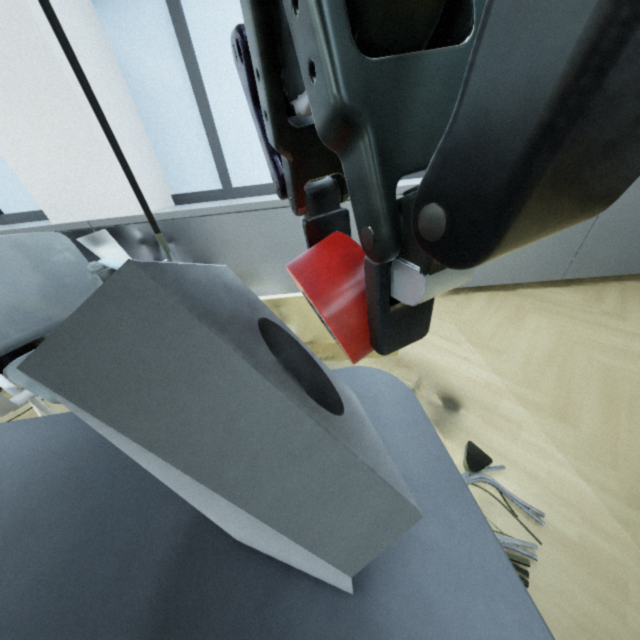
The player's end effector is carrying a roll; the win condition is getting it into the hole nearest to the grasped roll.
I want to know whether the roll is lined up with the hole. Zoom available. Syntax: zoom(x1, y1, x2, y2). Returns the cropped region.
zoom(170, 210, 400, 440)
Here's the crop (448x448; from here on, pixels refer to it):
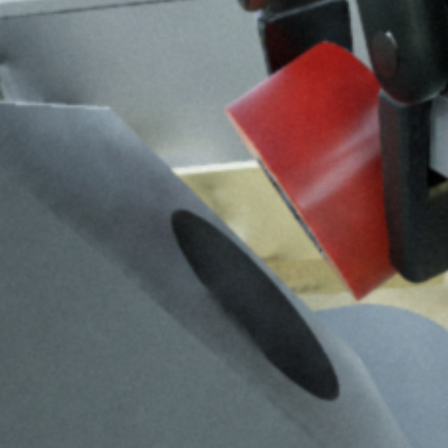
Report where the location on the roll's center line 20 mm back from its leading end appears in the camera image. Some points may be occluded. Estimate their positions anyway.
(362, 156)
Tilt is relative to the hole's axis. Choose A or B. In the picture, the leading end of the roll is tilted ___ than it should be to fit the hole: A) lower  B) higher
B
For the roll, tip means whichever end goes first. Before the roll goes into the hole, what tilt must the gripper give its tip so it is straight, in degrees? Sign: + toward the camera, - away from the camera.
-4°
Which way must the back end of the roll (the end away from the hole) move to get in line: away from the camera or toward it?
Toward it
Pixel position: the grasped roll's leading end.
(289, 206)
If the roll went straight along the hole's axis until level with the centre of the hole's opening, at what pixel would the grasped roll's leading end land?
(229, 261)
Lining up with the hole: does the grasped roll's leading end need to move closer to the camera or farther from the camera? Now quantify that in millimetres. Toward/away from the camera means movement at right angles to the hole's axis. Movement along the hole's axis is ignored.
Closer, 1.7 mm
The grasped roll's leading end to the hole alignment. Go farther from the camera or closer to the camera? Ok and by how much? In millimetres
Closer, 1.7 mm
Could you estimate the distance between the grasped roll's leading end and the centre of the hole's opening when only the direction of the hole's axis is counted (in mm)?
18.7 mm
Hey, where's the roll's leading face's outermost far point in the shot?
(290, 211)
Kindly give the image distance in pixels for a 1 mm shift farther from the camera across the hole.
1.0
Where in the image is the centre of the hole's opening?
(259, 297)
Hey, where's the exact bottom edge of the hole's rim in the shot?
(339, 386)
